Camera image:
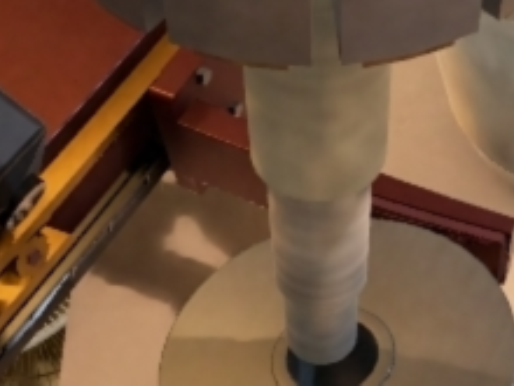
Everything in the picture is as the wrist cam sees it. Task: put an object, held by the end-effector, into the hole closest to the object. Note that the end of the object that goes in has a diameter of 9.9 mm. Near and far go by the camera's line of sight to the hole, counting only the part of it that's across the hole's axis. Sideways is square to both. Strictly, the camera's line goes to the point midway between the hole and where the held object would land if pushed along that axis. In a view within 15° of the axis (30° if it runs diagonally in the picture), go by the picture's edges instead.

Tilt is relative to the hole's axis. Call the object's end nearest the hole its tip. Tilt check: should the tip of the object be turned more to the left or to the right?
right
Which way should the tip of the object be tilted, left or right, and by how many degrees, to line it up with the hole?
Right, 11 degrees
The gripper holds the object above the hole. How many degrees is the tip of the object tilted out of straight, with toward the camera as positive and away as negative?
-4°
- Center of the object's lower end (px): (321, 339)
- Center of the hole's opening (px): (332, 355)
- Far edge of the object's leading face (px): (309, 313)
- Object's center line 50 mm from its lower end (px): (318, 120)
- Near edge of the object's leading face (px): (334, 365)
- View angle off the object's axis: 29°
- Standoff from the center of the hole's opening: 0.57 cm
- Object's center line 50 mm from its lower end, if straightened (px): (221, 125)
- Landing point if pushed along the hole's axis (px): (330, 355)
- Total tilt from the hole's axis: 12°
